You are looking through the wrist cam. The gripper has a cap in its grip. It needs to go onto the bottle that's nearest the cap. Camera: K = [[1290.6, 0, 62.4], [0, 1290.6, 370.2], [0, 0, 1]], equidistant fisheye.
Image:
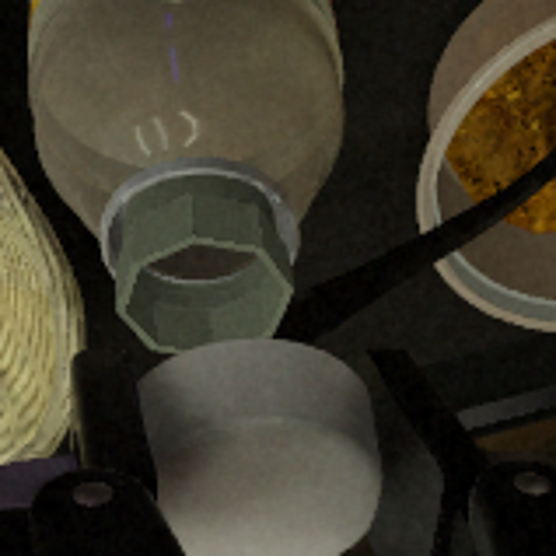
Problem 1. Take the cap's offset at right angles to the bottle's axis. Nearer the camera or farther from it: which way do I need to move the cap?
Farther from it.

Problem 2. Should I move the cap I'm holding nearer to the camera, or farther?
I should move it farther.

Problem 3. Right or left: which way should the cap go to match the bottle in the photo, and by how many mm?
Left, 3.8 mm
